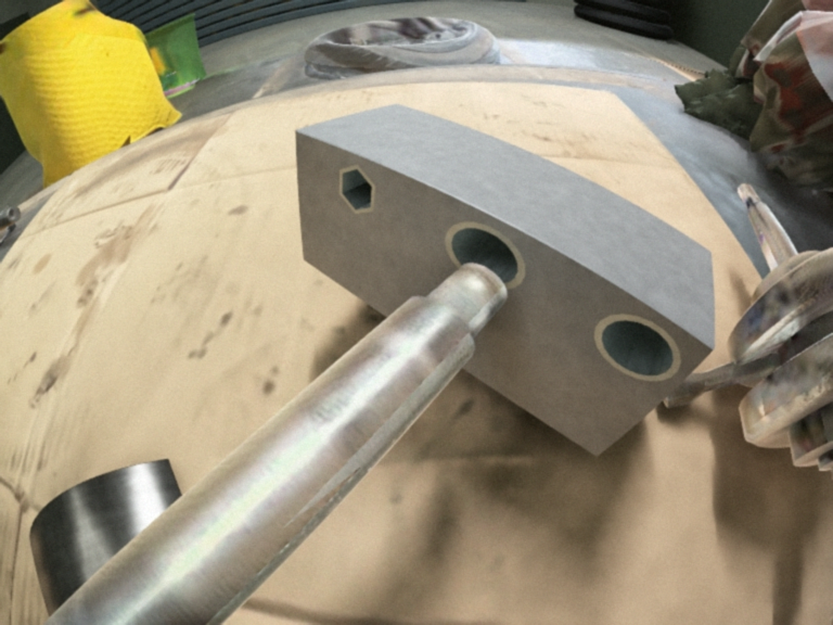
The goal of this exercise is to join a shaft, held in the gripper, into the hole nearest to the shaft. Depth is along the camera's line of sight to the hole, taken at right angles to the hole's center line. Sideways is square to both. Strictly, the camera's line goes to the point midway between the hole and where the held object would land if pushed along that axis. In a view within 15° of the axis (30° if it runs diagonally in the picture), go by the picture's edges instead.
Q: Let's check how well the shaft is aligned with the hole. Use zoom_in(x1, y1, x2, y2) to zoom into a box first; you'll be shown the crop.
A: zoom_in(310, 180, 640, 510)
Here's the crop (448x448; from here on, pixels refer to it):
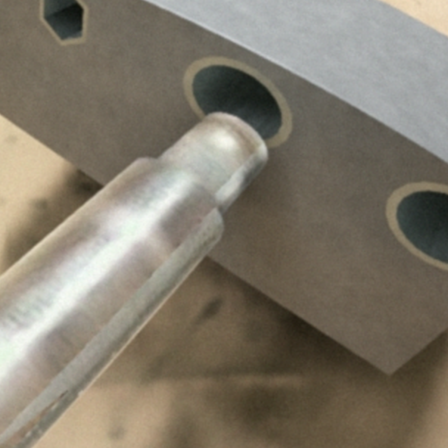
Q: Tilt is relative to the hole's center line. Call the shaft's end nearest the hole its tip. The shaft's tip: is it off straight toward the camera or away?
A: Toward, by 2°.
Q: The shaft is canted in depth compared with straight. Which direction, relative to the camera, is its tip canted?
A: Toward the camera
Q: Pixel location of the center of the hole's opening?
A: [235, 103]
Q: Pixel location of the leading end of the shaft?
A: [235, 140]
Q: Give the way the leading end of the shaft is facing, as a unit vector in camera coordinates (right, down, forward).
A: [0.61, -0.55, 0.57]
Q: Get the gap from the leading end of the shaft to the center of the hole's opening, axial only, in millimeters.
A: 5.8 mm
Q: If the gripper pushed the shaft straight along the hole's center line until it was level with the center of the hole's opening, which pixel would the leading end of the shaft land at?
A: [251, 123]
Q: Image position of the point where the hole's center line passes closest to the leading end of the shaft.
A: [218, 119]
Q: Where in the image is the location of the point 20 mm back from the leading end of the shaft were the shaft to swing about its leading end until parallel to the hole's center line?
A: [161, 212]
